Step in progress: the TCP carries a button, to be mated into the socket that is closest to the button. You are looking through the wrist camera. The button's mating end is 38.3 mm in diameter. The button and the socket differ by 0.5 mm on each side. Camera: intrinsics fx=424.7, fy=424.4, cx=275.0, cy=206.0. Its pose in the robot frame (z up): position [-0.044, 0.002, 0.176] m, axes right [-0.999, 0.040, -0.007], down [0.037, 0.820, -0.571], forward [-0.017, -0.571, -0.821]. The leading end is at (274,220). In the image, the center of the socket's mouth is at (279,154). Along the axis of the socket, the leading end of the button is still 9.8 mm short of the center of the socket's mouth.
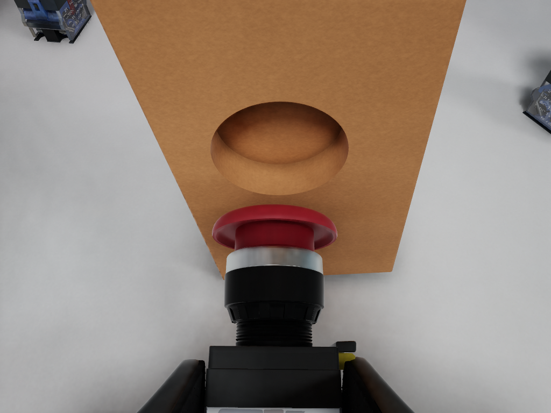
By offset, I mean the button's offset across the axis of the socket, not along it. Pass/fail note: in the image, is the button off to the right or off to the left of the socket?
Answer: Off to the left

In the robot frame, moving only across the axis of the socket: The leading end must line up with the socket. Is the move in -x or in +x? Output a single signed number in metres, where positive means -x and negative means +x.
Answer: 0.002

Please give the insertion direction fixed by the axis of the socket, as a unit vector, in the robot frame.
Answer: [-0.03, -1.00, 0.00]

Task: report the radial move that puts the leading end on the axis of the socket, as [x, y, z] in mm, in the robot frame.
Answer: [-1.6, 0.1, 19.7]

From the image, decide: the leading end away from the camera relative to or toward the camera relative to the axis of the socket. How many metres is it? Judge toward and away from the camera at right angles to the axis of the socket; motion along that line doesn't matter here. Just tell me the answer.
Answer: Away, 0.020 m

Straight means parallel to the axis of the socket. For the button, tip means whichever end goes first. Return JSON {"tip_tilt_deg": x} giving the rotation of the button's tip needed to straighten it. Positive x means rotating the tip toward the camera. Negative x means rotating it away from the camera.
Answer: {"tip_tilt_deg": -14}

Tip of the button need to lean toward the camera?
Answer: No

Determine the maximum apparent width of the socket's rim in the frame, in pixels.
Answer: 138 px

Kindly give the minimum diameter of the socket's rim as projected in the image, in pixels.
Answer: 93 px

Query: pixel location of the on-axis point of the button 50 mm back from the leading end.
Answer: (273,395)

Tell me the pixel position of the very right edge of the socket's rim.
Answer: (348,153)

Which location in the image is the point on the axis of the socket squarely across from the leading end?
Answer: (279,181)

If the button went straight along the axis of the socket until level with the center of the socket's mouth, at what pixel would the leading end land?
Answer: (274,195)

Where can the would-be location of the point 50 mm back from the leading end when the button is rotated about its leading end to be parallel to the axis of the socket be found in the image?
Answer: (275,391)

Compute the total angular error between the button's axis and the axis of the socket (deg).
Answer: 14°
